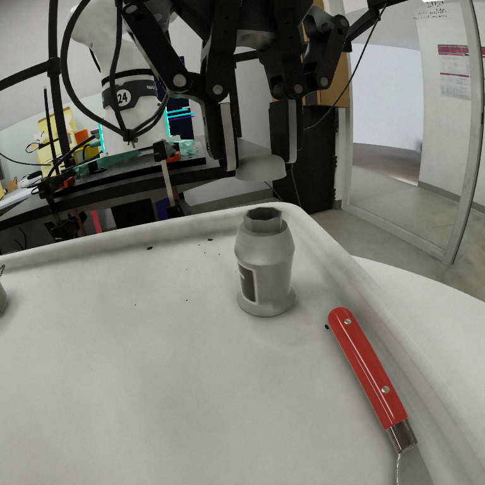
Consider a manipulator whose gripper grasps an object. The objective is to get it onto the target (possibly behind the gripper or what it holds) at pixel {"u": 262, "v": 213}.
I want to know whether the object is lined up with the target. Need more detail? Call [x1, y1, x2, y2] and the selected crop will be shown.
[220, 140, 320, 240]
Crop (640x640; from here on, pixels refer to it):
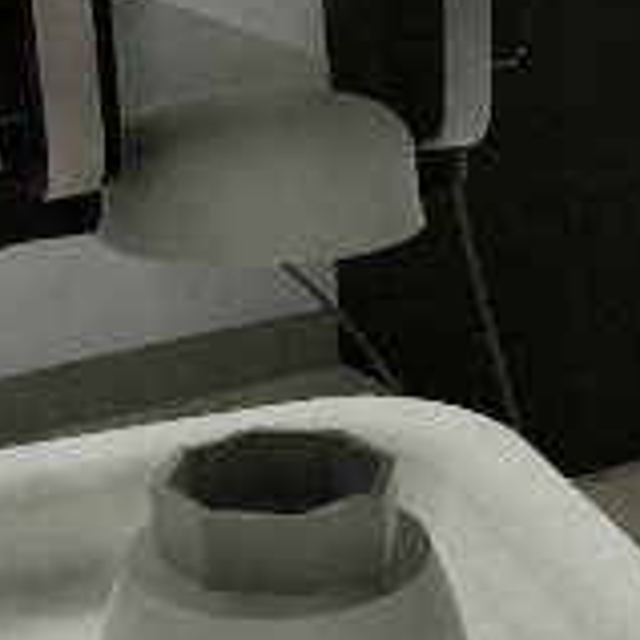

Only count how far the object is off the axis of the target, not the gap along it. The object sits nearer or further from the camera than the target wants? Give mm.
Further, 2.4 mm.

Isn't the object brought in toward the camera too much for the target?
No

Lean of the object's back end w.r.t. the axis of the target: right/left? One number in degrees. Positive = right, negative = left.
1

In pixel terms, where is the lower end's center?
[261, 222]

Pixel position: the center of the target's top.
[274, 470]

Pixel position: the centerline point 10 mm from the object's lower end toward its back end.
[255, 114]

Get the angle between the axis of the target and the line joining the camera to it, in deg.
67

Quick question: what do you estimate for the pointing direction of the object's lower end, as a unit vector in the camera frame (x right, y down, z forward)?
[0.07, 0.87, 0.50]

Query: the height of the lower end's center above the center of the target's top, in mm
23.5

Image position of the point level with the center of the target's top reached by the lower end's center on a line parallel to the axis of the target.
[274, 461]
